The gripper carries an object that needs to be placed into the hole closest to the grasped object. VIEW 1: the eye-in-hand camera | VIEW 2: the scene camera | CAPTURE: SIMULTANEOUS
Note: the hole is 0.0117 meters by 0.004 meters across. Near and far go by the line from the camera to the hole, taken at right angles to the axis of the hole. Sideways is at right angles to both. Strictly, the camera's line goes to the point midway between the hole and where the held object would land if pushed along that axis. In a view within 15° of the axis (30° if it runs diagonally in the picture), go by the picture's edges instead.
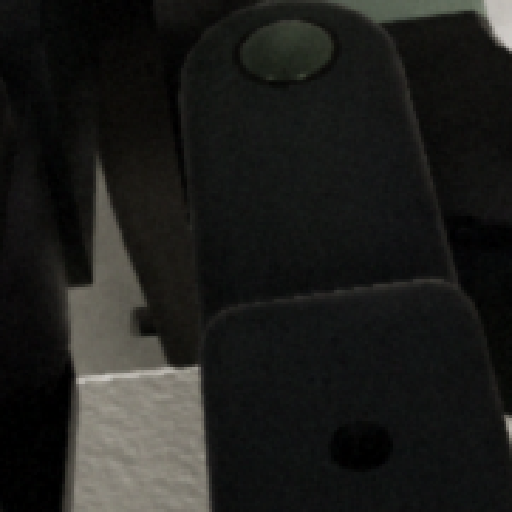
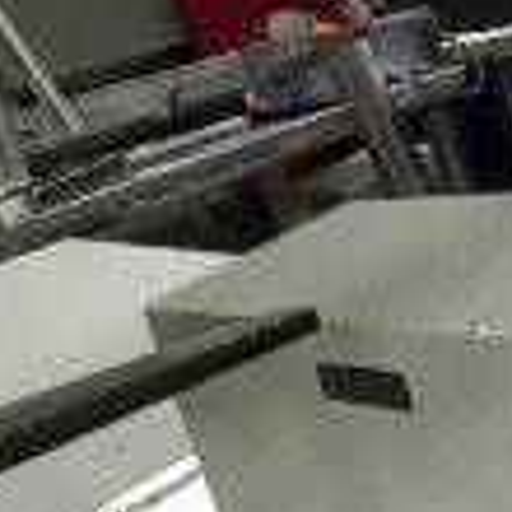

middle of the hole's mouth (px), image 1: (189, 317)
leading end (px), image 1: (210, 359)
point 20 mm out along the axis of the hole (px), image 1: (157, 163)
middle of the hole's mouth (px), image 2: (362, 386)
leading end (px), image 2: (301, 316)
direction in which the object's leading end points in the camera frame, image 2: [0.62, -0.19, 0.76]
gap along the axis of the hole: 2 mm
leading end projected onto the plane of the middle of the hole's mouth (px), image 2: (320, 305)
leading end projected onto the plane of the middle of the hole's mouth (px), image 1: (213, 376)
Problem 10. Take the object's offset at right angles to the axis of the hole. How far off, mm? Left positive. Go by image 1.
-1 mm
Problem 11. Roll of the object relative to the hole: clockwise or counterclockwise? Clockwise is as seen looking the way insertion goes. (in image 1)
counterclockwise
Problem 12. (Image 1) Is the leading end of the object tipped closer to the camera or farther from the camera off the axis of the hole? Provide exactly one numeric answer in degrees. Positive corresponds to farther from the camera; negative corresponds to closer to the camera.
8
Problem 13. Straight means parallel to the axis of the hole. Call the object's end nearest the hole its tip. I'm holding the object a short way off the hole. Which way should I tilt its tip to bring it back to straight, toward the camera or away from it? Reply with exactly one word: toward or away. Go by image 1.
toward
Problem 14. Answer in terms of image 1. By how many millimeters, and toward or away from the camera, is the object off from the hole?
8 mm toward the camera.
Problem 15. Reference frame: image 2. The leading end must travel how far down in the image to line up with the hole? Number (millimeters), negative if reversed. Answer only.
8
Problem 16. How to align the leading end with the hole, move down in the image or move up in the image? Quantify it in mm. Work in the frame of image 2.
down, 8 mm
